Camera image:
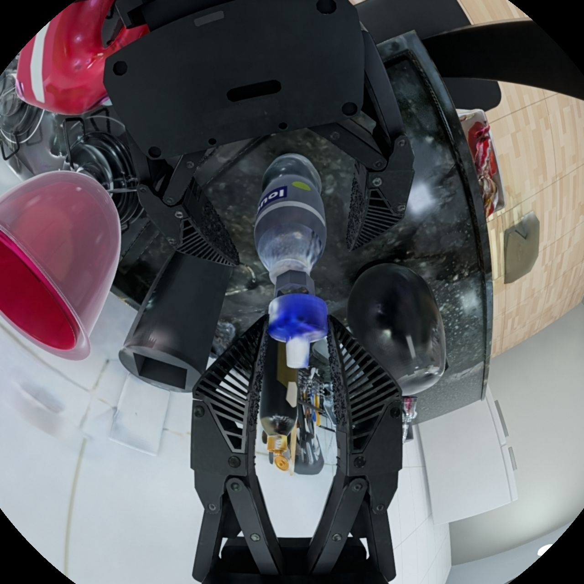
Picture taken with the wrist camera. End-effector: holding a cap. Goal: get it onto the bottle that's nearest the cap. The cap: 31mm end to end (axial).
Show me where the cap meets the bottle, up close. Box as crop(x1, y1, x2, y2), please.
crop(190, 210, 360, 380)
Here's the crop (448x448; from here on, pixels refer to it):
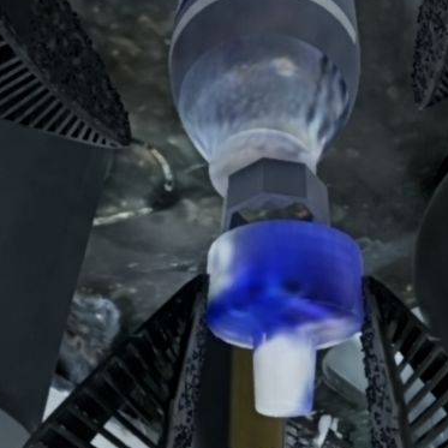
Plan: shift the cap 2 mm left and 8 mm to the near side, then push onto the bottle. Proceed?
Not yet. That move goes the wrong way. Swing the cap's rear end 16.2° to the near side, pivoting on its leading end. Move the cap 2 mm left and 8 mm to the far side. Then guide it straight on.
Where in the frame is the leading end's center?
[285, 255]
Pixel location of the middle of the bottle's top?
[274, 233]
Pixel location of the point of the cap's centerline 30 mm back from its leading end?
[283, 406]
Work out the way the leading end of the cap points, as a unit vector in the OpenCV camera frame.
[0.02, -0.87, 0.50]
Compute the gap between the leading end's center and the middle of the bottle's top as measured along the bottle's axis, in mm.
14 mm
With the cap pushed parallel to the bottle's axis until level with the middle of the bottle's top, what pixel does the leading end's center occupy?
[284, 205]
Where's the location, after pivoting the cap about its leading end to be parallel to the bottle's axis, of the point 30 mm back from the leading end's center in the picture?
[287, 388]
